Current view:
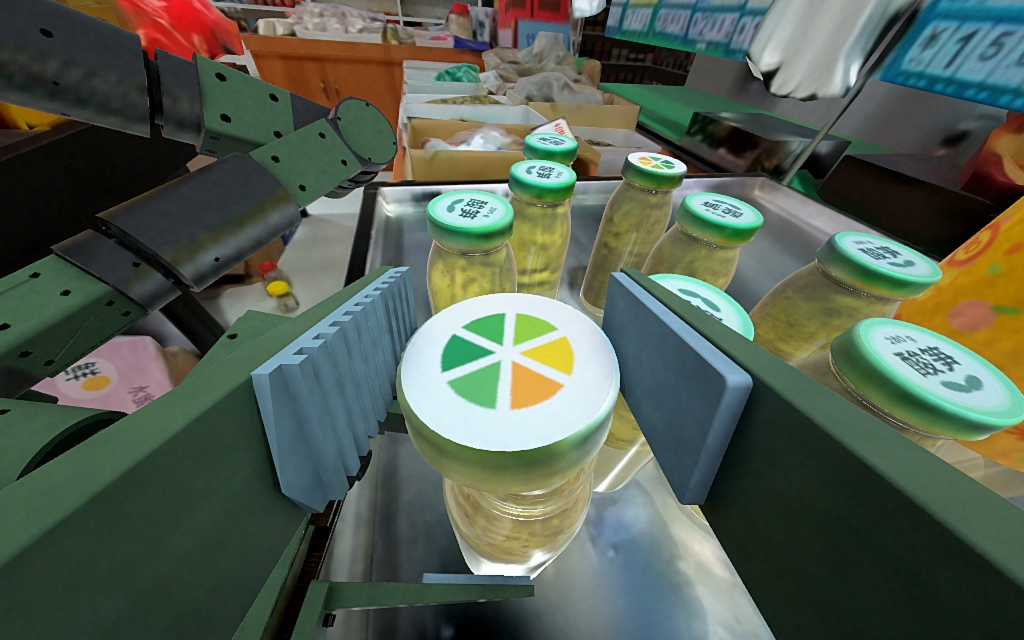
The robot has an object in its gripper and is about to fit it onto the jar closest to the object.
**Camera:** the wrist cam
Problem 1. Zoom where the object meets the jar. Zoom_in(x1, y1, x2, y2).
zoom_in(330, 210, 690, 570)
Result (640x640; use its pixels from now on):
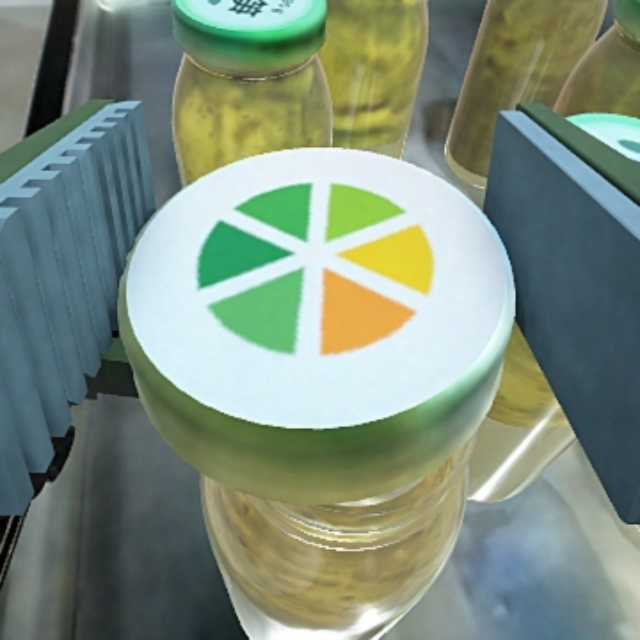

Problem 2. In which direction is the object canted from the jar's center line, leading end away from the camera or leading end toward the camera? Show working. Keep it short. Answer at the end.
If it were straight, the object would be seen about 32° from end-on
It's seen about 38° from end-on
Its top leans 38 - 32 = 6° away from the camera, so its leading end points toward the camera
Answer: toward

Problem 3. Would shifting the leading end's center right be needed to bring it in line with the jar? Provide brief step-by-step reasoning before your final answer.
Leading end at (318, 314), jar at (352, 370)
Gap along the axis ≈ 19.3 mm
Pushed straight on, it lands at (311, 375)
Its miss has a component of 39.5 px left
Scale that way ≈ 5.81 px/mm
Offset = 39.5 / 5.81 = 6.8 mm
Answer: yes

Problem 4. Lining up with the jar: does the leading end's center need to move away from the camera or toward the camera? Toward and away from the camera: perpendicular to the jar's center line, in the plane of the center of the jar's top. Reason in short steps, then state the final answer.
Leading end at (318, 314), jar at (352, 370)
Gap along the axis ≈ 19.3 mm
Pushed straight on, it lands at (311, 375)
Its miss has a component of 12.6 px toward the camera
Scale that way ≈ 5.43 px/mm
Offset = 12.6 / 5.43 = 2.3 mm
Answer: away

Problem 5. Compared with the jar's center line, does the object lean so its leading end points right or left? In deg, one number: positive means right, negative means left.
5

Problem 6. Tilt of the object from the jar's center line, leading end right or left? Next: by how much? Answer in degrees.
right, 5 degrees

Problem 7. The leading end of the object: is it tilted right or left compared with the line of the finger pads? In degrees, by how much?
right, 2 degrees

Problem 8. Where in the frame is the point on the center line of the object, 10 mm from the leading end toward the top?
(316, 267)

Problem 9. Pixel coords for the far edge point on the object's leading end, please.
(342, 200)

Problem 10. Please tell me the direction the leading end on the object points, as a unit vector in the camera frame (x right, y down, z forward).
[0.02, 0.77, 0.63]

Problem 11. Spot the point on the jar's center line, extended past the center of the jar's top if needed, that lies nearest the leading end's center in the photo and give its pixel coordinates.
(365, 308)
